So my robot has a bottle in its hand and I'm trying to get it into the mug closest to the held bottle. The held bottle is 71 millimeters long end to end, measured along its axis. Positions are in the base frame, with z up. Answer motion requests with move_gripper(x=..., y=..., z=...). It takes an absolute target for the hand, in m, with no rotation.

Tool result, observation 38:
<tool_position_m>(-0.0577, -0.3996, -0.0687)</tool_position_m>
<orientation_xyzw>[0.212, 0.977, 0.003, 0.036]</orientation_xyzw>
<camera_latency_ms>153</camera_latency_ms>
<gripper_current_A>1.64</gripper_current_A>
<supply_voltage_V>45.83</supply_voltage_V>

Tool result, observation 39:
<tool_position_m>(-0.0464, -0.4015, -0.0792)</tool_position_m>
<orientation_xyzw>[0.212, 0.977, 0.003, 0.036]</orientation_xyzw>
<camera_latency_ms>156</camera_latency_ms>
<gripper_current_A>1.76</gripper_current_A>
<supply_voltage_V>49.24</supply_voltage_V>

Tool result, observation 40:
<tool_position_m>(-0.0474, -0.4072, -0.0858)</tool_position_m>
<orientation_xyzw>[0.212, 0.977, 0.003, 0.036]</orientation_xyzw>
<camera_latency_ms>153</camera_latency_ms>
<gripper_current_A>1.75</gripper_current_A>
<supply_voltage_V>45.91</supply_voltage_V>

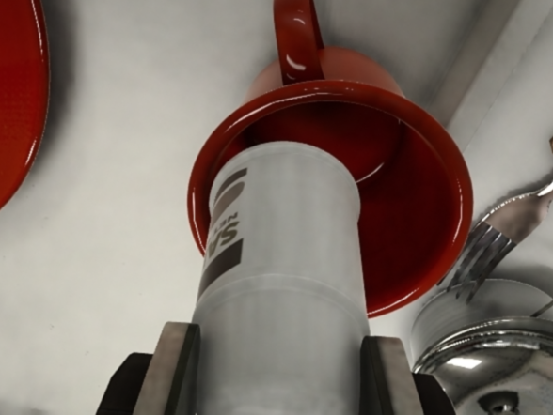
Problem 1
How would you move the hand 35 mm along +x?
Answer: move_gripper(x=-0.0124, y=-0.4072, z=-0.0858)
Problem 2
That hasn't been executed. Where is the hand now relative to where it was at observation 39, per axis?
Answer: (-0.0010, -0.0057, -0.0066)
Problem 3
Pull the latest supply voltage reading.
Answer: 45.91 V
